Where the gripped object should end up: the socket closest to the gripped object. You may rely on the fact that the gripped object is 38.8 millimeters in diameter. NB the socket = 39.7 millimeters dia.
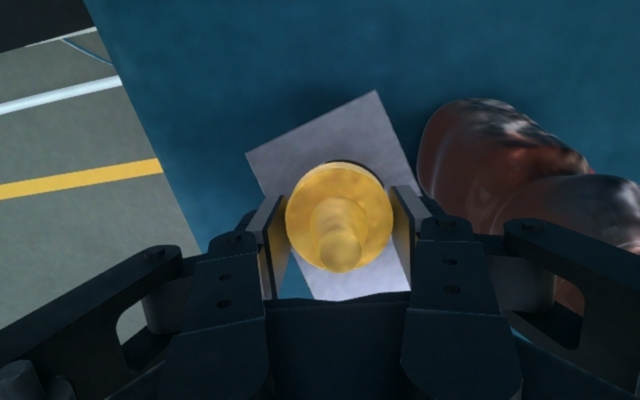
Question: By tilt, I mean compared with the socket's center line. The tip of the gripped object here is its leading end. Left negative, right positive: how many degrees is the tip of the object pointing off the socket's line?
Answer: -4°

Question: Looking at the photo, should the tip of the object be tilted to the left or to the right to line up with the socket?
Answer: To the right.

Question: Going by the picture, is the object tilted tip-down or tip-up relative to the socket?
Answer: tip-up

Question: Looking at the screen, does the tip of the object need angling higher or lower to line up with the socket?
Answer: Lower
